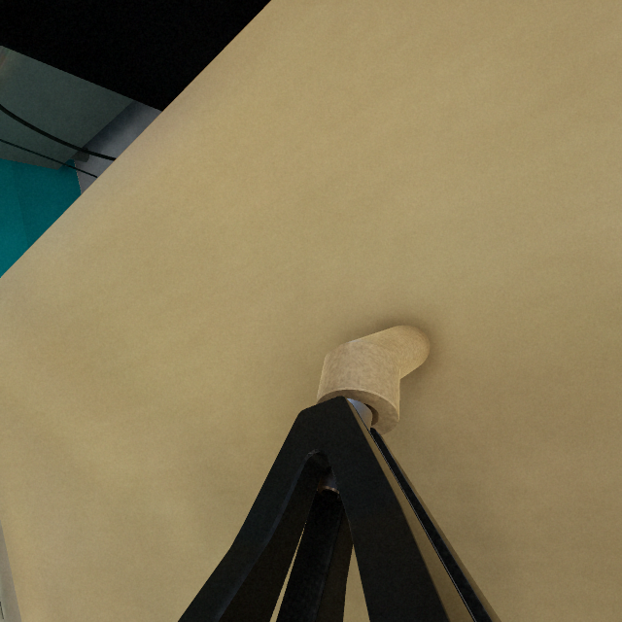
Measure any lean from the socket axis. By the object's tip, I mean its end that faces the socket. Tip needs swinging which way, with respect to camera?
Away from the camera.
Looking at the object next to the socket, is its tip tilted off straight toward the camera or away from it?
Its tip is tilted off toward the camera.
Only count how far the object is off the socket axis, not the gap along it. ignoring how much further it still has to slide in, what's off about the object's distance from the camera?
it's too close
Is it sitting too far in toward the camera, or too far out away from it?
Too far in toward the camera
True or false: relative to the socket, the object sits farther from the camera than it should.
False
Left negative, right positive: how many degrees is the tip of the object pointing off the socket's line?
6°
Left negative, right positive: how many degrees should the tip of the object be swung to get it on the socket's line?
-6°
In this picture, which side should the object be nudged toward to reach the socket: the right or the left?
It should be nudged toward the right.
